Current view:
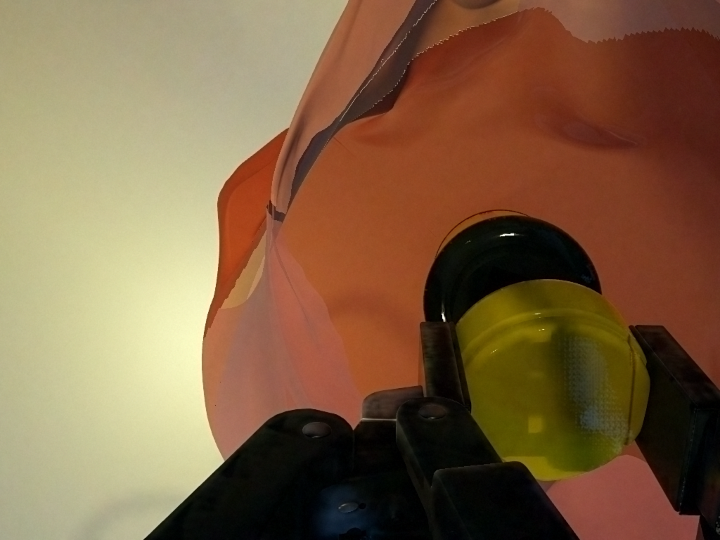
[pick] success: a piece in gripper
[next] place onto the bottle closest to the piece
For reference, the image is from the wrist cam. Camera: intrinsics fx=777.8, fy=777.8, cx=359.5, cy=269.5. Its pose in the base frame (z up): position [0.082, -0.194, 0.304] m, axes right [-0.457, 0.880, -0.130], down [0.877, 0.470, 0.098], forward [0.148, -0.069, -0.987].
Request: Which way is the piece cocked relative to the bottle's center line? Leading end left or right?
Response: left
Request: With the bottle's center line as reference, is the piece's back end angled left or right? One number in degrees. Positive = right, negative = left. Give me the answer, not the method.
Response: 5.7
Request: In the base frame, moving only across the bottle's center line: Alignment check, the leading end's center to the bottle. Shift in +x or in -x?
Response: -x
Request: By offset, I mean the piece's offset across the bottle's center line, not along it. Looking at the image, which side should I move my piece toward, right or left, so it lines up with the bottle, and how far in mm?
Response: Left, 2 mm
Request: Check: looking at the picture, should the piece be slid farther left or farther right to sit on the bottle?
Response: Farther left
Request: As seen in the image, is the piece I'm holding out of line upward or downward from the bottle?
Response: downward
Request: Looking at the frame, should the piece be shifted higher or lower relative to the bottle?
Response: Higher
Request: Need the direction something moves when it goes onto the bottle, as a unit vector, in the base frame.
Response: [0.00, 0.00, -1.00]
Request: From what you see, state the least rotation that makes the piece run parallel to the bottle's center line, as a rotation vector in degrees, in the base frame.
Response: [16, -18, 0]
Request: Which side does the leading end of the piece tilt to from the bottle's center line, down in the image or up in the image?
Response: up
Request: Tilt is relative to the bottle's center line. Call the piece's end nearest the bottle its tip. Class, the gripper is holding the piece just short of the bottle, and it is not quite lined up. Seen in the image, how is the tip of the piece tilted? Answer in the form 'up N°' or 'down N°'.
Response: up 23.2°
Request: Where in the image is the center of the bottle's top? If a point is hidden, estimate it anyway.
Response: (518, 319)
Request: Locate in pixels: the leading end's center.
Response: (536, 359)
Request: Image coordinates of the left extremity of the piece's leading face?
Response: (444, 362)
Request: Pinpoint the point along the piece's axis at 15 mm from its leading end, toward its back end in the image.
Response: (550, 403)
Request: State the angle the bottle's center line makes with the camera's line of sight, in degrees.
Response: 10.1 deg
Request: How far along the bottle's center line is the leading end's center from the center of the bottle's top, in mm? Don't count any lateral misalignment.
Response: Unclear when looking along the axis: probably 11 to 32 mm. A side view would help.
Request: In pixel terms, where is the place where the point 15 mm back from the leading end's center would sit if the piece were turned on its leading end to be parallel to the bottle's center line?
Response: (543, 375)
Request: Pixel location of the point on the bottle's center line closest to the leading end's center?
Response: (527, 338)
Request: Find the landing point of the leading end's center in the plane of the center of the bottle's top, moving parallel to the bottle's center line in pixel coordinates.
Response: (527, 337)
